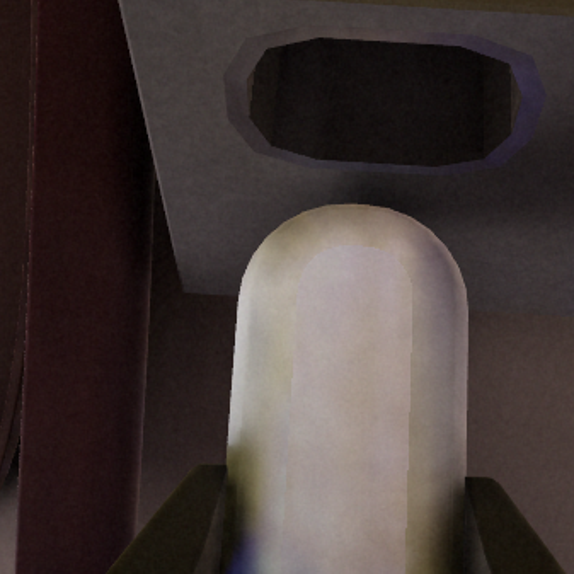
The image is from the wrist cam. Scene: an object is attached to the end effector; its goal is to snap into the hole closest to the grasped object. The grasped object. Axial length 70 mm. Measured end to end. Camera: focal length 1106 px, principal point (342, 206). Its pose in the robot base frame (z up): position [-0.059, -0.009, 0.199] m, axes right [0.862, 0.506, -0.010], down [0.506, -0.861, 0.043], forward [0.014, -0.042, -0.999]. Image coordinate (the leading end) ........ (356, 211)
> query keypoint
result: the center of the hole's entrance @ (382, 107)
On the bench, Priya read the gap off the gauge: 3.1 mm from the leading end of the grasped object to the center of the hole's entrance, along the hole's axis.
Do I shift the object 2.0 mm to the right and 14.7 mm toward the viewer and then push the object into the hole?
Not yet. Tilt the object's tail end 13 degrees toward the viewer, pivoting on its leading end. Then make that move, and guide it straight in.

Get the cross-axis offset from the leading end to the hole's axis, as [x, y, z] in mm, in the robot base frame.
[-2.0, 7.8, 12.4]

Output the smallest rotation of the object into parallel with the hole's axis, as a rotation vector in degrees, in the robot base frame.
[-11, -6, -1]

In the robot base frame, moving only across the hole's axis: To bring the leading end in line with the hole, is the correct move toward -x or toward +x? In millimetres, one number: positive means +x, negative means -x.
-2.0
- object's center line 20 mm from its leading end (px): (348, 404)
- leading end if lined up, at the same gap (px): (381, 135)
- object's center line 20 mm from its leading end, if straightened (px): (347, 393)
